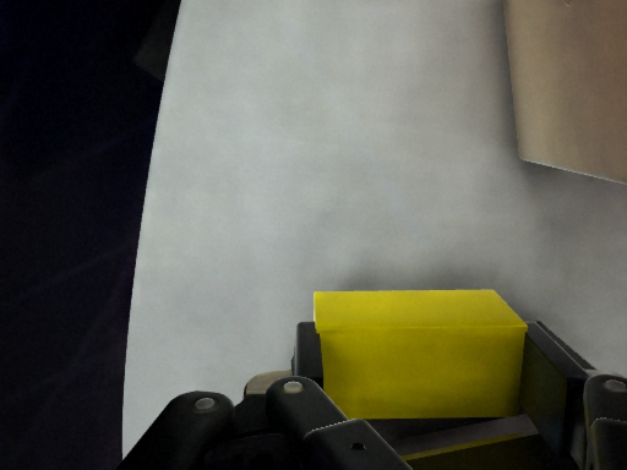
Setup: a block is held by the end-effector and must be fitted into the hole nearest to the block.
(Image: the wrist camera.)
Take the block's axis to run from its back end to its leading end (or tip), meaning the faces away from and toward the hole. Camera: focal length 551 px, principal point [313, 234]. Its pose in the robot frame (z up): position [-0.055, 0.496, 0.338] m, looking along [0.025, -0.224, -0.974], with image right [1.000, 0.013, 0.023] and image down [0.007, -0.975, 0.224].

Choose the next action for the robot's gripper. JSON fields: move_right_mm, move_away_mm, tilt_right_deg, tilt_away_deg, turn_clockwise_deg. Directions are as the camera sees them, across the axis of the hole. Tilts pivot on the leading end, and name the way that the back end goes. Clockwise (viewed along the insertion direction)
{"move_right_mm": 14.3, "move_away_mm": -1.3, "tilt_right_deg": -11, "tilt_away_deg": 1, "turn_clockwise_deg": -1}
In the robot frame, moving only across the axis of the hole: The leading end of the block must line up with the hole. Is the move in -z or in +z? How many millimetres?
+z, 3 mm
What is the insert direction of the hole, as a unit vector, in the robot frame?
[0.21, -0.98, 0.00]
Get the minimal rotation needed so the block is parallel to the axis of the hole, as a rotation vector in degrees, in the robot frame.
[-2, 0, 11]
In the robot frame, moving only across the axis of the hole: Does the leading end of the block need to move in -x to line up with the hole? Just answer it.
no
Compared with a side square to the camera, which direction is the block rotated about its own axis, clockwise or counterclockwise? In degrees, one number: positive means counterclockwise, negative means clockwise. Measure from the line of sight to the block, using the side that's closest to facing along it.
12
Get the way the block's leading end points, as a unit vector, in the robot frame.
[0.02, -1.00, -0.04]
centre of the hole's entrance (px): [458, 410]
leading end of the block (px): [408, 392]
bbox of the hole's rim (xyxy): [352, 365, 585, 463]
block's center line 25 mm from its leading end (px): [411, 319]
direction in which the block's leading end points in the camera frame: [0.00, 0.97, 0.26]
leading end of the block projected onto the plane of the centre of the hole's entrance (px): [412, 412]
